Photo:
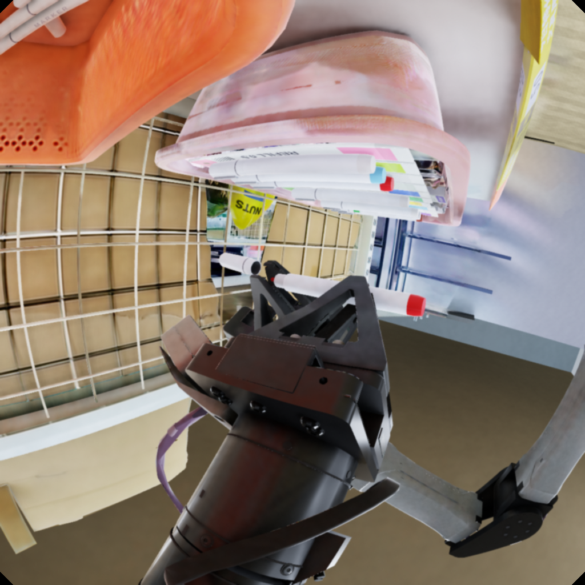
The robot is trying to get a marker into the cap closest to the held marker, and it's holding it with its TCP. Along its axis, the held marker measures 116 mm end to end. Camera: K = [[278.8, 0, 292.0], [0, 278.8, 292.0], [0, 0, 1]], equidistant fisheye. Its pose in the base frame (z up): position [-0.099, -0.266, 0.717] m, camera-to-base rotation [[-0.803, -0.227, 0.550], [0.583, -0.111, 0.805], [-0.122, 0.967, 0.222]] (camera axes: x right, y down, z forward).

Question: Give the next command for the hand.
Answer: Swing the marker's rear end 5° toward the bottom of the picture and 4° away from the viewer, pivoting on its leading end. Move the marker 0.5 cm toward the top of the picture and 0.2 cm away from the viewer. Then push it straight in.
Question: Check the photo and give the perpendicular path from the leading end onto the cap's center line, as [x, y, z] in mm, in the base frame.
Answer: [-0.1, 3.0, -4.7]
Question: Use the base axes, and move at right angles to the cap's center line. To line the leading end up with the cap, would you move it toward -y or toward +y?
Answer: +y
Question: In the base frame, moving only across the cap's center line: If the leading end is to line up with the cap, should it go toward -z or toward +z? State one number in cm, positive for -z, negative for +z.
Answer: 0.5
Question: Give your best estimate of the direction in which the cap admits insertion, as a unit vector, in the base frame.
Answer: [1.00, 0.01, -0.02]
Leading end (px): (271, 279)
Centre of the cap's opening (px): (255, 267)
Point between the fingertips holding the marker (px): (359, 291)
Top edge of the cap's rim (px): (257, 261)
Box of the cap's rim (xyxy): [250, 261, 260, 274]
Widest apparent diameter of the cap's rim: 14 px
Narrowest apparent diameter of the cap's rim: 9 px
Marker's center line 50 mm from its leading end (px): (325, 288)
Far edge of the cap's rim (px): (260, 269)
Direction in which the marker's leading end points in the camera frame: [-0.78, -0.16, 0.61]
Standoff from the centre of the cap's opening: 2.0 cm
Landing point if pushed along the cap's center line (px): (252, 273)
